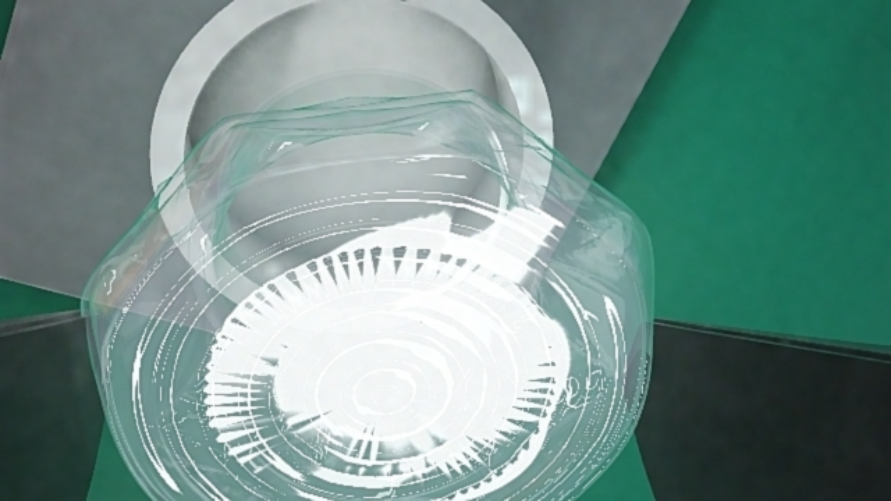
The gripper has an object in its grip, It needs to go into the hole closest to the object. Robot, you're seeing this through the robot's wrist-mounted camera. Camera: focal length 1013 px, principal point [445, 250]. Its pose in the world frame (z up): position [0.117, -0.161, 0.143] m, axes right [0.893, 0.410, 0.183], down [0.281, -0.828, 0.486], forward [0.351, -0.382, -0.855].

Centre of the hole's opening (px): [358, 165]
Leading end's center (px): [365, 200]
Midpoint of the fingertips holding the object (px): [368, 345]
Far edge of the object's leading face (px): [395, 310]
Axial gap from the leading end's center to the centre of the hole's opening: 3.2 mm
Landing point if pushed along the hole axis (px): [363, 190]
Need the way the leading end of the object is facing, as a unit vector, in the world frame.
[0.02, 0.11, -0.99]
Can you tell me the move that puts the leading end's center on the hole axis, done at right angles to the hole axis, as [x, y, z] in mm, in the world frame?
[-2.1, 3.6, 0.0]
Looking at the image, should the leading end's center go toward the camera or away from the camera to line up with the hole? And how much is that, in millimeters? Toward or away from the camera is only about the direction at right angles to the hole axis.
4.1 mm toward
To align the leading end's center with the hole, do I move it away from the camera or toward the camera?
Toward
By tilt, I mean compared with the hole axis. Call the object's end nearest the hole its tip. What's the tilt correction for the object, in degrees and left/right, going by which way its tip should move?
5° left
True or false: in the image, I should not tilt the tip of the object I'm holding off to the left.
False
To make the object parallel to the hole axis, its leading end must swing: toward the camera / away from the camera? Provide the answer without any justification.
Away
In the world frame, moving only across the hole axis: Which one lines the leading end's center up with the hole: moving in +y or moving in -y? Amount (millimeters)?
3.6 mm +y
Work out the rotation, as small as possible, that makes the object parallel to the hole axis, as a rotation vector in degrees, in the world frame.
[-6, 1, 0]
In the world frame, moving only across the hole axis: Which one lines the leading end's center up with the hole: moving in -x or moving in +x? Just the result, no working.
-x
